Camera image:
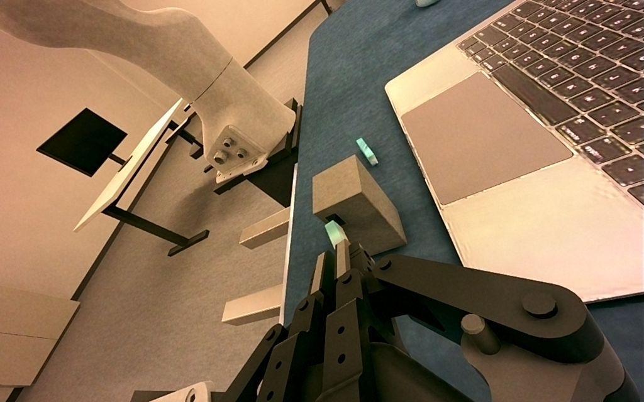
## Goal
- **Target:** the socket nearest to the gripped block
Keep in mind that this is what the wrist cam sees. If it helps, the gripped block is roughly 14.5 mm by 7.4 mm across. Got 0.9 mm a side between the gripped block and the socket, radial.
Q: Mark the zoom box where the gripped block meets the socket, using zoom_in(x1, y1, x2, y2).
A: zoom_in(280, 180, 380, 280)
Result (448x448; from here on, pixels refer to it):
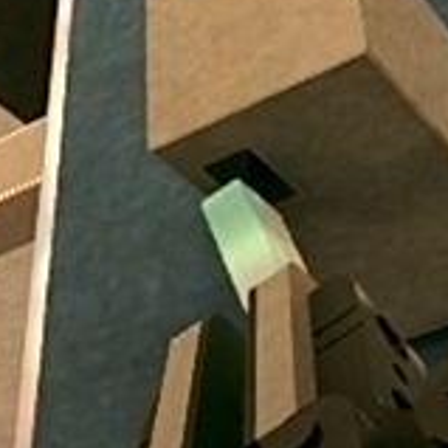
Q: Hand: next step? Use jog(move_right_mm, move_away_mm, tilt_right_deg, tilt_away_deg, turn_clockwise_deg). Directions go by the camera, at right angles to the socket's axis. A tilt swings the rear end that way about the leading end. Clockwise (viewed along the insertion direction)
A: jog(2.0, 0.3, -16, 2, -3)
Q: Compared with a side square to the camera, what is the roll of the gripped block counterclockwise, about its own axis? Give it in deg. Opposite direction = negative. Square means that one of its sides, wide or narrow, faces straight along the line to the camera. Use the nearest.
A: 16
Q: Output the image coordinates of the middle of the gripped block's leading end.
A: x=240, y=208
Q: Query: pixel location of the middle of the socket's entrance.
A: x=250, y=181
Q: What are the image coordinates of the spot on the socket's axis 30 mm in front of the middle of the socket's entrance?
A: x=264, y=347
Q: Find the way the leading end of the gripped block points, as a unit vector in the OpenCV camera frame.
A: [-0.31, -0.68, 0.67]
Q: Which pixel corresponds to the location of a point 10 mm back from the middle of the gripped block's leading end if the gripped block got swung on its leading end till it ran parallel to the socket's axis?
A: x=244, y=261
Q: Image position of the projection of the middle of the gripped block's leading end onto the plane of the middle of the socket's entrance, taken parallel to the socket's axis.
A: x=238, y=181
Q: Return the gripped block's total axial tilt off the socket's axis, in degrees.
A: 16
